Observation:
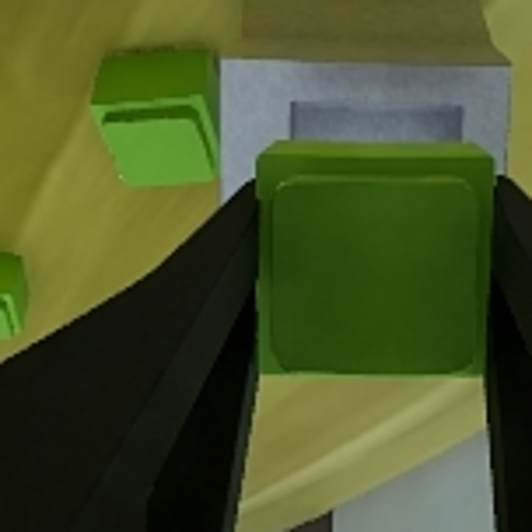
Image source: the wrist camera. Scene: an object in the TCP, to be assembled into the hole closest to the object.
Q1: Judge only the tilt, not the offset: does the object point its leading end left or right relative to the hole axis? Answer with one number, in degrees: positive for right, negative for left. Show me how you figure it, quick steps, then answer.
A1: Leading end at [374, 240]
20 mm back along its center line: [374, 274]
If it were straight, that would be at [374, 297]
The difference has a component of 0.0 px left
At about 7.61 px/mm, that's 0.0 / 7.61 = 0.0 mm
Its tail end leans asin(0.0 / 20) = 0° that way
Final answer: 0
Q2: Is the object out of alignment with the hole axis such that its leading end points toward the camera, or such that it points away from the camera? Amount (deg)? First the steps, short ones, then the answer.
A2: Leading end at [374, 240]
20 mm back along its center line: [374, 274]
If it were straight, that would be at [374, 297]
The difference has a component of 22.6 px toward the camera
At about 6.6 px/mm, that's 22.6 / 6.6 = 3.4 mm
Its tail end leans asin(3.4 / 20) = 10° that way, so its leading end points away from the camera
Final answer: 10 degrees away
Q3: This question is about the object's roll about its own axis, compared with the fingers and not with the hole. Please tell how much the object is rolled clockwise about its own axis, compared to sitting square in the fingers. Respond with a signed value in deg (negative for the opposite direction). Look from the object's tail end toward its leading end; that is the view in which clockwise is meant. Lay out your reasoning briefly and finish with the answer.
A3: Across its leading end, its midline runs from [272, 238] to [475, 240]
Square in the fingers, that would run from [272, 236] to [475, 242]
So it's rolled about 1° counterclockwise
Final answer: -1
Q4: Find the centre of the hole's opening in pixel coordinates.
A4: [374, 186]
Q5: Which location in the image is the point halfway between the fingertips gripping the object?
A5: [376, 212]
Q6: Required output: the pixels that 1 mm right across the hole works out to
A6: 5.1
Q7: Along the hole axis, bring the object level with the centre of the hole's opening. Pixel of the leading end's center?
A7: [374, 177]
